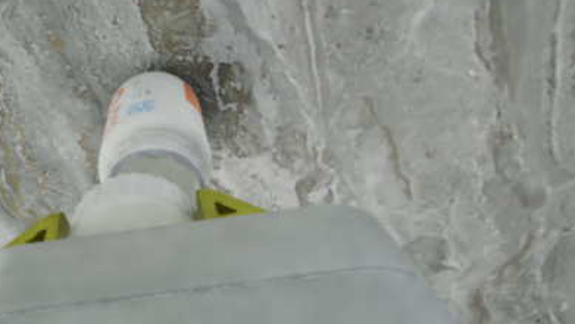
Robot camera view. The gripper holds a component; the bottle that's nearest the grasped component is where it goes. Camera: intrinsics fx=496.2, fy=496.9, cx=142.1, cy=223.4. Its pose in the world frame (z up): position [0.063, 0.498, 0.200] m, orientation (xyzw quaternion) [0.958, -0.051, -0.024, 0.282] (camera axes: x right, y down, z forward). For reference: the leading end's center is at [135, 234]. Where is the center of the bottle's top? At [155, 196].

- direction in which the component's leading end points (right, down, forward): [-0.02, -0.43, 0.90]

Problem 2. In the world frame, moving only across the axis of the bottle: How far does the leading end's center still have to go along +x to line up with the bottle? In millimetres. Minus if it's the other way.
6.5

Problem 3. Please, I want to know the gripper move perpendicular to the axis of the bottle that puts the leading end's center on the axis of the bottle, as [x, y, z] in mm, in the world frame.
[6.5, 2.7, 0.0]
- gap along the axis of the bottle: 18.3 mm
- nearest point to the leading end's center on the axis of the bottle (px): [155, 225]

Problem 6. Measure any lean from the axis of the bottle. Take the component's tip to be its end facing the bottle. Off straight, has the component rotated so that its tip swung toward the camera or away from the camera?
Away from the camera
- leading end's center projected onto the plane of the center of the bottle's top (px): [137, 204]
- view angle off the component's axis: 27°

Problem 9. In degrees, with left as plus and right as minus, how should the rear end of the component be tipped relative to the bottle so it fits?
+2°

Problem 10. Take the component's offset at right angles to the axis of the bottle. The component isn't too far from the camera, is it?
Yes, it is.

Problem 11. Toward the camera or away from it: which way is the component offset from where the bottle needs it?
Away

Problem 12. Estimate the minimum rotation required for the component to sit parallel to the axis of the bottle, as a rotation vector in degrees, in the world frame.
[7, -3, 0]
